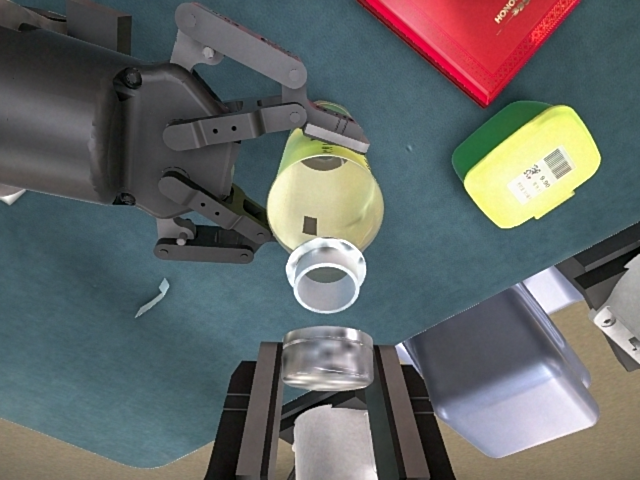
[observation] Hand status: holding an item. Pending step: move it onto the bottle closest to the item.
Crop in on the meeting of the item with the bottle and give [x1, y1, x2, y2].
[250, 180, 450, 380]
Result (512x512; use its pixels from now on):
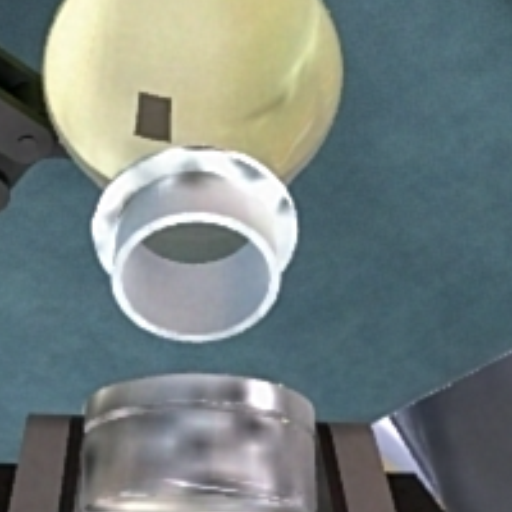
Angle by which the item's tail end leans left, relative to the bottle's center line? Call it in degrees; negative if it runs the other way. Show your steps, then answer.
Leading end at (198, 412)
10 mm back along its center line: (197, 498)
If it were straight, that would be at (200, 483)
The difference has a component of 3.0 px left
At about 8.76 px/mm, that's 3.0 / 8.76 = 0.3 mm
Its tail end leans asin(0.3 / 10) = 2° that way, so its leading end points right
Answer: 2
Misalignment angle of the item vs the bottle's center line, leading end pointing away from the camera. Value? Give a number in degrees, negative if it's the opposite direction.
-23
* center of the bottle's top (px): (195, 282)
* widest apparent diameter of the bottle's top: 169 px
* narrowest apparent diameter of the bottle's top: 128 px
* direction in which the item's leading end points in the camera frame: [0.02, -0.83, 0.56]
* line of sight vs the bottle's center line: 42 deg
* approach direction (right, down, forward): [0.00, -0.55, 0.84]
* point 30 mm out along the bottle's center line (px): (201, 454)
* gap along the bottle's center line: 24.0 mm
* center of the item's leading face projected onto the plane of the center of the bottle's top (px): (194, 280)
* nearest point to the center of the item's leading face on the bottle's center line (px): (199, 413)
